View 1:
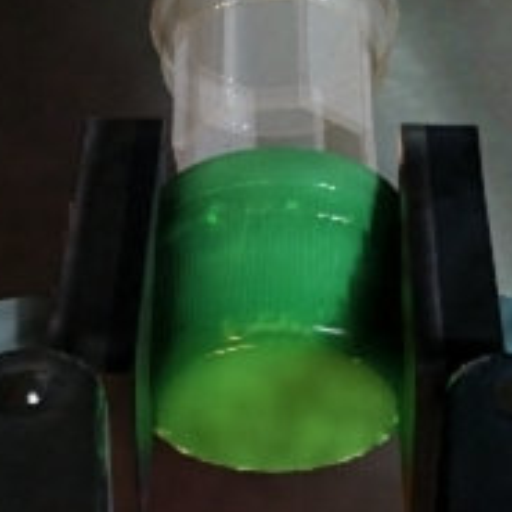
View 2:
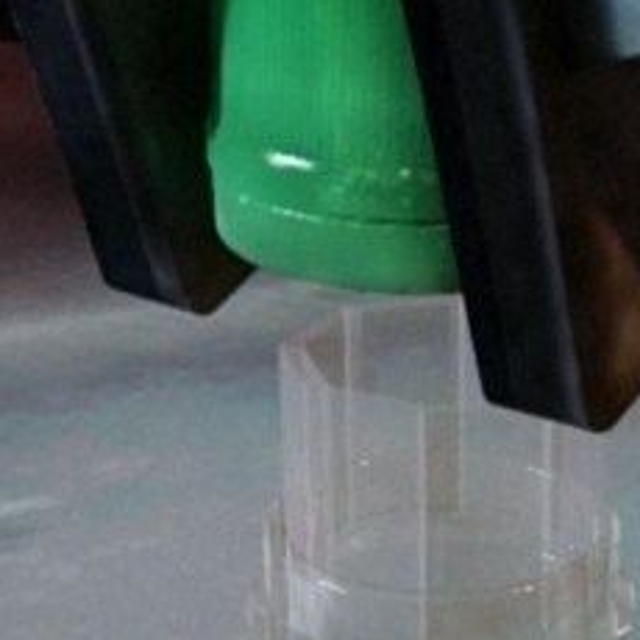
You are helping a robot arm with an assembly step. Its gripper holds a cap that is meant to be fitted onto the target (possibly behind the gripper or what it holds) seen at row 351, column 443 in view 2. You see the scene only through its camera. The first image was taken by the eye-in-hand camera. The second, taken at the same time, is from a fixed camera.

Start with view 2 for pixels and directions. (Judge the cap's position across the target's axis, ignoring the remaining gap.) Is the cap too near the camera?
Yes

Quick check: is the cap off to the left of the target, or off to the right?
It's off to the left.

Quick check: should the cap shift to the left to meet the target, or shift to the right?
It should shift to the right.
